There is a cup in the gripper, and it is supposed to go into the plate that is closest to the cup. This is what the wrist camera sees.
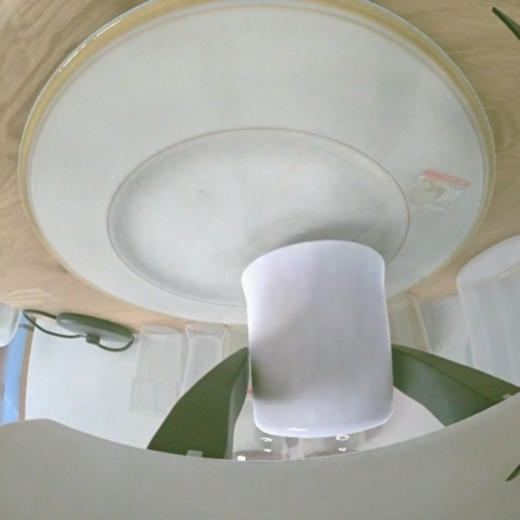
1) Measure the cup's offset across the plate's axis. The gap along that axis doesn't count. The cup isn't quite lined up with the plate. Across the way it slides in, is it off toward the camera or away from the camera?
away
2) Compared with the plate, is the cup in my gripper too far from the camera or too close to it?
It's too far from the camera.
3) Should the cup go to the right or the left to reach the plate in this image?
The left
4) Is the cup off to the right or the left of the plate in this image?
The right
